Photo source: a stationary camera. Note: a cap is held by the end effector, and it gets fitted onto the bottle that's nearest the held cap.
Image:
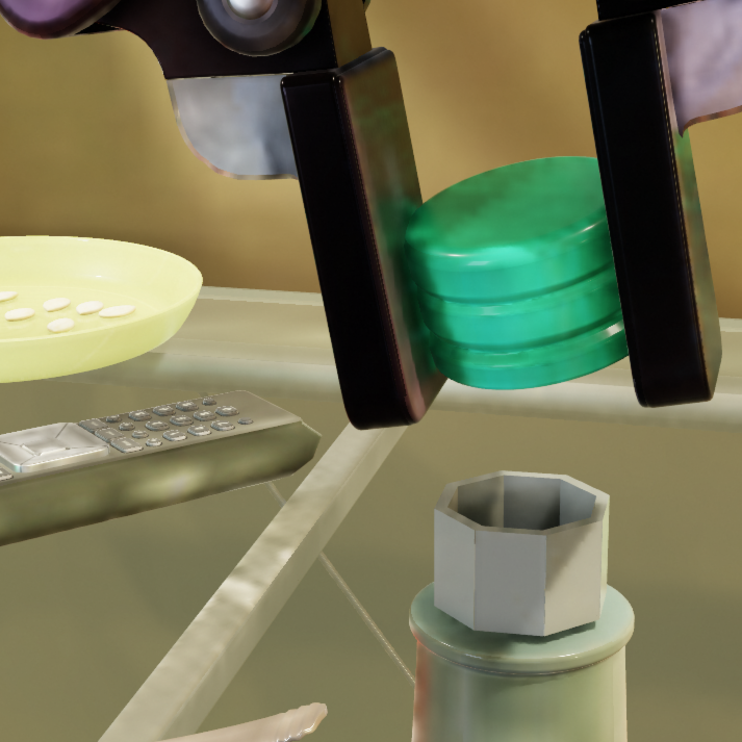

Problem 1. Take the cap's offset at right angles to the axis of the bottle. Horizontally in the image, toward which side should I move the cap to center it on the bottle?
The left.
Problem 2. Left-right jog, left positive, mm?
2.5 mm
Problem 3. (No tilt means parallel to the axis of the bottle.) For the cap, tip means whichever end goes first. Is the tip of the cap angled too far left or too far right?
Too far right
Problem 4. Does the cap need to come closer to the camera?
No.
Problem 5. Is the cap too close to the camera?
Yes.
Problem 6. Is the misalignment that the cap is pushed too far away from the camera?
No
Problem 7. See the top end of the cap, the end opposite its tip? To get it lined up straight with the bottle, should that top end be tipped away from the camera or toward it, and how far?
Away from the camera, 10 degrees.
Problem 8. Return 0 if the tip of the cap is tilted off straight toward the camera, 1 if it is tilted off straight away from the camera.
1
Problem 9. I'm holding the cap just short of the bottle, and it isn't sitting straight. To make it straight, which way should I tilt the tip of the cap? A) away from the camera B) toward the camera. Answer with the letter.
B
